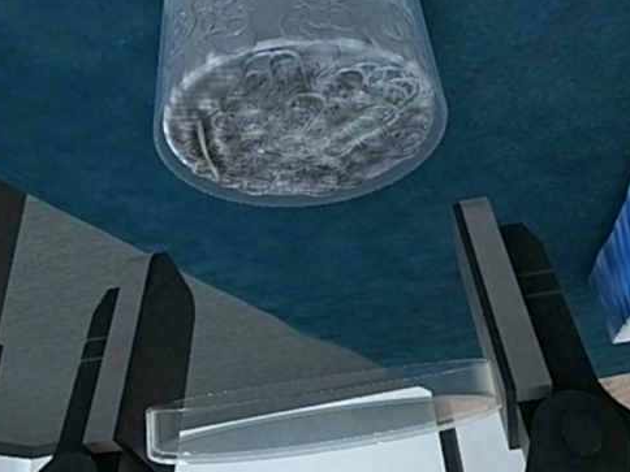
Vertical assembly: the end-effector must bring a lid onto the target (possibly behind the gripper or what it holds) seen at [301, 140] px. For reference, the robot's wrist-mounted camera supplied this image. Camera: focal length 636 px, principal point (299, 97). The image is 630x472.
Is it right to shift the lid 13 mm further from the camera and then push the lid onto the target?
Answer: No. That move goes the wrong way. Tilt the lid's tail end 3° to the left and 15° nearer to the camera, pivoting on its leading end. Move the lid 13 mm nearer to the camera. Then guide it straight on.
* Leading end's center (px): (320, 382)
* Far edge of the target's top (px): (307, 208)
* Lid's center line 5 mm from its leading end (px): (324, 414)
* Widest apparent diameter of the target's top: 295 px
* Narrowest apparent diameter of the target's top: 165 px
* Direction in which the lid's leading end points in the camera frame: [-0.13, -0.92, 0.37]
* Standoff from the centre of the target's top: 42 mm
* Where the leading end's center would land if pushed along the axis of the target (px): (302, 174)
